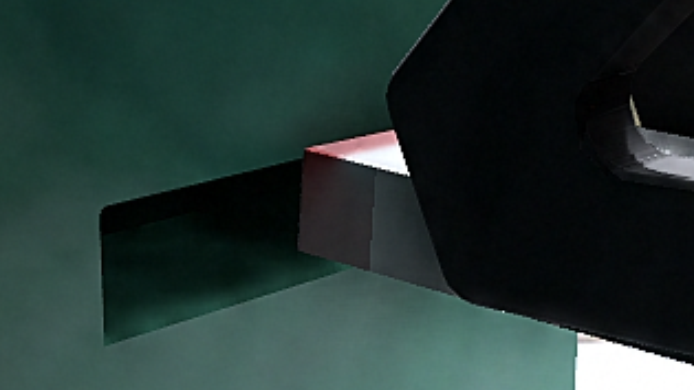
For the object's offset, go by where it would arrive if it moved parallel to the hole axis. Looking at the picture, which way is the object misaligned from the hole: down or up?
Up

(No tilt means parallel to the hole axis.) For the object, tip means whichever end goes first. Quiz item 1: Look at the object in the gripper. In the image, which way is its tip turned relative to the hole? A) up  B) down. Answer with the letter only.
A

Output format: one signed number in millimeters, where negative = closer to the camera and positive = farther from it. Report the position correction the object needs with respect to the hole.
-14.7

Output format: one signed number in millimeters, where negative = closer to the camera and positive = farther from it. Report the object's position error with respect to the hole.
14.7

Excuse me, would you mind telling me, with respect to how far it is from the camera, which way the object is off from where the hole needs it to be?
Too far from the camera
